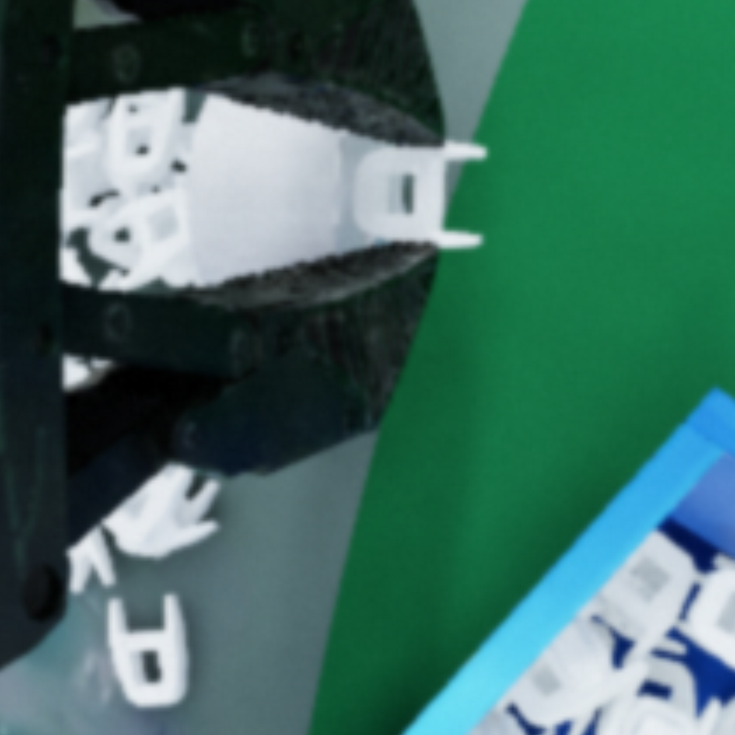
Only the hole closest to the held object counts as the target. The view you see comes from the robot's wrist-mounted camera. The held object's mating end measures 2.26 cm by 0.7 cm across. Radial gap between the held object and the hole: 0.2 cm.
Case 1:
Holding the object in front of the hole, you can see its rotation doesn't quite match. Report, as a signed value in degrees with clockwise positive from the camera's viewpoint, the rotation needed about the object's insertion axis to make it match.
+18 degrees
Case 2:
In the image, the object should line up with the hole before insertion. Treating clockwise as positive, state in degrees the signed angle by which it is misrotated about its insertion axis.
-18°
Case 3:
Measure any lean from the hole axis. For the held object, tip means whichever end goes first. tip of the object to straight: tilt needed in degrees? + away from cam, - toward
-16°
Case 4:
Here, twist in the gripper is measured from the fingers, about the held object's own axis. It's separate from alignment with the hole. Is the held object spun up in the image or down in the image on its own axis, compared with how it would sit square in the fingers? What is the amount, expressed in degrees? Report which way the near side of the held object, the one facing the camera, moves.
2° up
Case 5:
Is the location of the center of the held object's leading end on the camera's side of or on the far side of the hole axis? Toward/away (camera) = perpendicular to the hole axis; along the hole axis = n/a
camera's side
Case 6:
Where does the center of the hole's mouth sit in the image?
(374, 191)
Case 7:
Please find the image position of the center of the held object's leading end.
(360, 193)
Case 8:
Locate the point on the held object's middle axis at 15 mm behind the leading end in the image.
(417, 194)
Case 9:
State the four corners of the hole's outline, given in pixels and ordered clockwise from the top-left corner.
(376, 131), (386, 149), (372, 251), (361, 237)
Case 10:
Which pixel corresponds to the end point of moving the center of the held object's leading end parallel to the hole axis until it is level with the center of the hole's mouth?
(355, 193)
